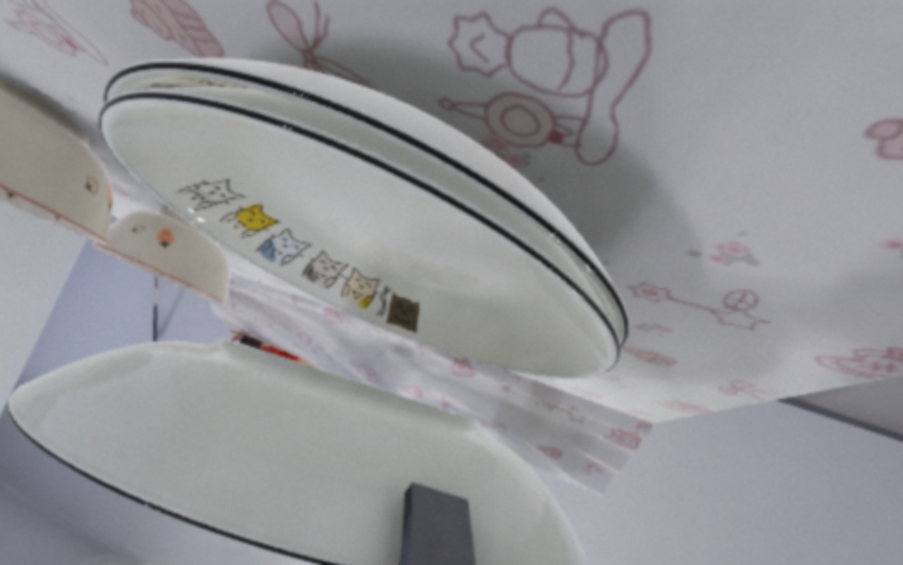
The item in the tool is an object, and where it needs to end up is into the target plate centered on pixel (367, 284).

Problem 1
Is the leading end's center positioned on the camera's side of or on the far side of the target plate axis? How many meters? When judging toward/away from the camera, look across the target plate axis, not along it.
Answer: Unclear from this view: probably between 0.0120 m to the camera's side and 0.0030 m to the far side. A closer look or another angle would help.

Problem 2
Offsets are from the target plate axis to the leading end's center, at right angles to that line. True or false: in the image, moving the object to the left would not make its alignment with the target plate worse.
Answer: True

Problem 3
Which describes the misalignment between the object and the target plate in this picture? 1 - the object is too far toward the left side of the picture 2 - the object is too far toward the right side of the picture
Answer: 2

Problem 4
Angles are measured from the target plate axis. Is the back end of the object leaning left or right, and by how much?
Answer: Right, 5°

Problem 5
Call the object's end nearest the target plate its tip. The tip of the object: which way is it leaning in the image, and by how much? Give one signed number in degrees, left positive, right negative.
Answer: 5°

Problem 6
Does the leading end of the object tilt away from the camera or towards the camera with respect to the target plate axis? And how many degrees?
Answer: 0°

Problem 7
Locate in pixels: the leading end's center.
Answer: (353, 380)

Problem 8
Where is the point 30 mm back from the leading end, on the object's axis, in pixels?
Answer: (330, 449)

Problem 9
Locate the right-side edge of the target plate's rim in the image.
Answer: (566, 374)

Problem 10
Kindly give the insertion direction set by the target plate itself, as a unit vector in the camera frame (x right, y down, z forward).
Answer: [0.39, -0.92, 0.08]

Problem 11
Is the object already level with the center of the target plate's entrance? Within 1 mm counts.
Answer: No

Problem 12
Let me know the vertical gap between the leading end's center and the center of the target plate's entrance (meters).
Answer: 0.0402 m

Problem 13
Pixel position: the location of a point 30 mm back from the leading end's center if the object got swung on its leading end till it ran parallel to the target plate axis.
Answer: (324, 447)

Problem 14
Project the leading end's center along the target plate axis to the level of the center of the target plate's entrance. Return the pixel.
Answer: (390, 293)
